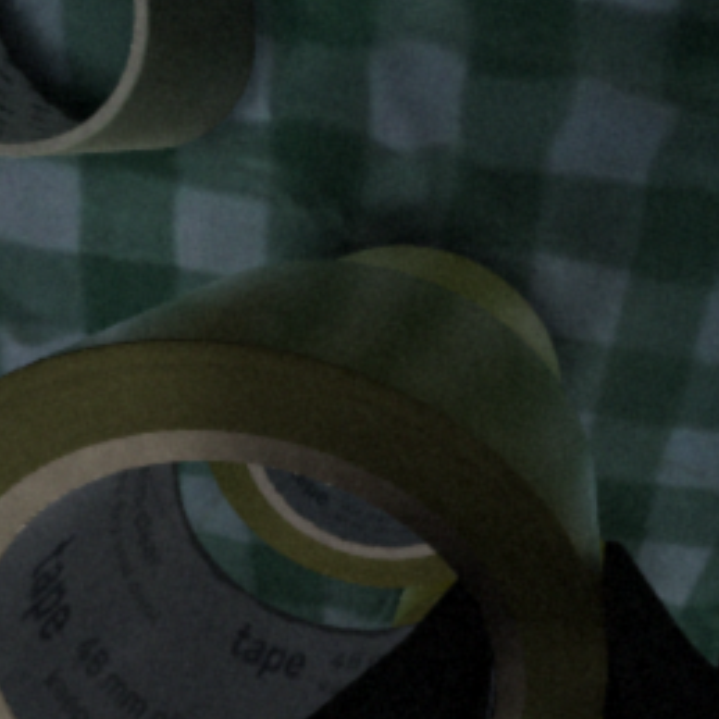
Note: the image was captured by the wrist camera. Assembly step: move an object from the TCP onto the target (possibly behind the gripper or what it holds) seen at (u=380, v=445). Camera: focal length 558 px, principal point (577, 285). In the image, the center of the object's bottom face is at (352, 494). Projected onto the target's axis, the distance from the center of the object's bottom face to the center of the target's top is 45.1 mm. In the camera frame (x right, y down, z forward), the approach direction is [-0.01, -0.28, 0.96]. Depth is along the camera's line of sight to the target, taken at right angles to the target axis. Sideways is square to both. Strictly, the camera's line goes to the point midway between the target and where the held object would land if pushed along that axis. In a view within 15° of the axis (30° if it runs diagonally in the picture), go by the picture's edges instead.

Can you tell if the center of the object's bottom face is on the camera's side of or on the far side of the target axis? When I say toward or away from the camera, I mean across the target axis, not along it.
camera's side

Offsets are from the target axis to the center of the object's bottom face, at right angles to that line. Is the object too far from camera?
No

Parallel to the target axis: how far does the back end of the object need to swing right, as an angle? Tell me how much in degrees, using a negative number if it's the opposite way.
0

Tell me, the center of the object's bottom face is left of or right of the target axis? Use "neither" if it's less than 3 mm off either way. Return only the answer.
neither
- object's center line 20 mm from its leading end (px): (313, 561)
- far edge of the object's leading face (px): (257, 655)
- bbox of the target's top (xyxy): [199, 273, 558, 589]
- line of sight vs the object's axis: 41 degrees
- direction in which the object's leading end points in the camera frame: [-0.01, -0.28, 0.96]
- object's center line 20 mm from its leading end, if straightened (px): (313, 561)
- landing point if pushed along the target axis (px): (408, 399)
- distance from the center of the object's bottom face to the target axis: 18.7 mm
